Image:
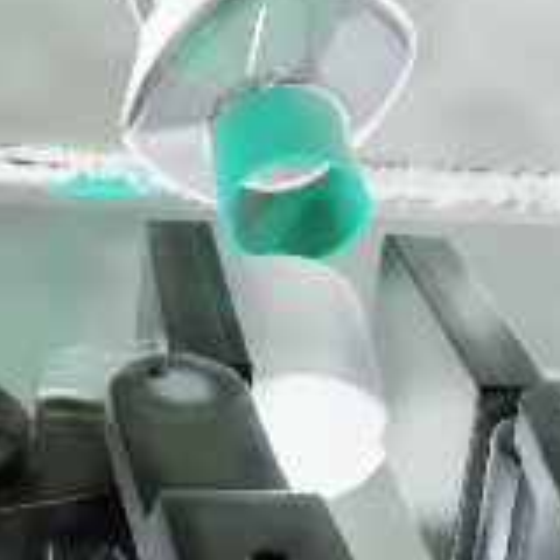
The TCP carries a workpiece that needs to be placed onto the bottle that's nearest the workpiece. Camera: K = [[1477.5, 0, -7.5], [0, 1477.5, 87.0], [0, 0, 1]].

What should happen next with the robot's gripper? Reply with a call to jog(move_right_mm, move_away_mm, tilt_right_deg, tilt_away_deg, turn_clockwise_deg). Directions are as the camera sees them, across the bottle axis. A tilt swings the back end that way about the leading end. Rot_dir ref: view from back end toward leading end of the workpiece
jog(6.7, 7.8, -1, -2, 0)

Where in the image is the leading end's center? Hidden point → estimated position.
(262, 324)

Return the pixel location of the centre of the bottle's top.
(294, 212)

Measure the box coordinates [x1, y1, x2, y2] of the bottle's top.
[220, 155, 368, 267]

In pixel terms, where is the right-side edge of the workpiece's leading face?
(361, 306)

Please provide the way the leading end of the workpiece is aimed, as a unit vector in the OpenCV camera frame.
[-0.01, -0.61, 0.79]

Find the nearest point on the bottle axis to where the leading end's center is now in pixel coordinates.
(328, 359)

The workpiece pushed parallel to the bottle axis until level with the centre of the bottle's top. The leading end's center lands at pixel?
(235, 179)
